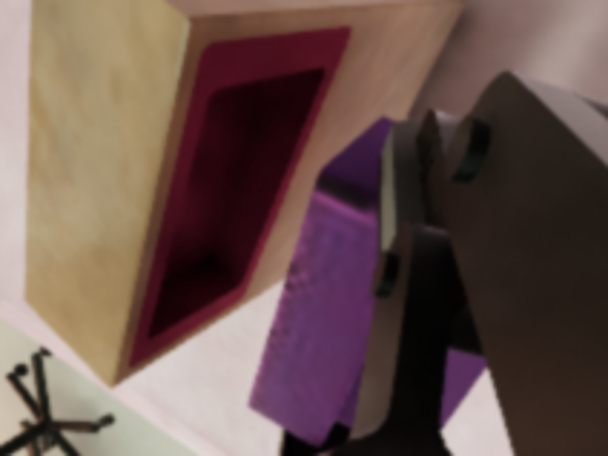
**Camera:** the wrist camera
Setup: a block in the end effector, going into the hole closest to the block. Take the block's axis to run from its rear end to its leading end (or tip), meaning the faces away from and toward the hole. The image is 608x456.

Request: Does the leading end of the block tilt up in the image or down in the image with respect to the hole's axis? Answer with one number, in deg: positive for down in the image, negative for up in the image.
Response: +12
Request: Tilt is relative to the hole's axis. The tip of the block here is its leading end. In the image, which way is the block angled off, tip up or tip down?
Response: Tip down
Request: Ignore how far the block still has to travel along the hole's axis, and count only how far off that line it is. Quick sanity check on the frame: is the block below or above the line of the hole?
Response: Above
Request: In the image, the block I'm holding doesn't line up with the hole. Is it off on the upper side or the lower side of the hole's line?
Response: upper
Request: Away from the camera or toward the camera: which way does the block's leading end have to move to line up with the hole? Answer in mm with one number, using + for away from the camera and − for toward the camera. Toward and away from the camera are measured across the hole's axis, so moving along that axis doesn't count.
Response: -3
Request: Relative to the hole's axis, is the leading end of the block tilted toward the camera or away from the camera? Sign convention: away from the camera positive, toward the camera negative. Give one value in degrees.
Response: -4
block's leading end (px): (310, 271)
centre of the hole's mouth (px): (230, 214)
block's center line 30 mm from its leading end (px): (439, 339)
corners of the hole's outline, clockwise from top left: (210, 90), (327, 66), (241, 285), (146, 341)
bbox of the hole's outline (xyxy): [146, 66, 327, 341]
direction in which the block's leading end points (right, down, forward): [-0.87, -0.46, 0.18]
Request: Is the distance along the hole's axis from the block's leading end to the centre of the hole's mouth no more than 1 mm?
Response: no
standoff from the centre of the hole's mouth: 21 mm
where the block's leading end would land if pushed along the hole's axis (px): (239, 212)
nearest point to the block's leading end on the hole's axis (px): (301, 274)
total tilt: 13°
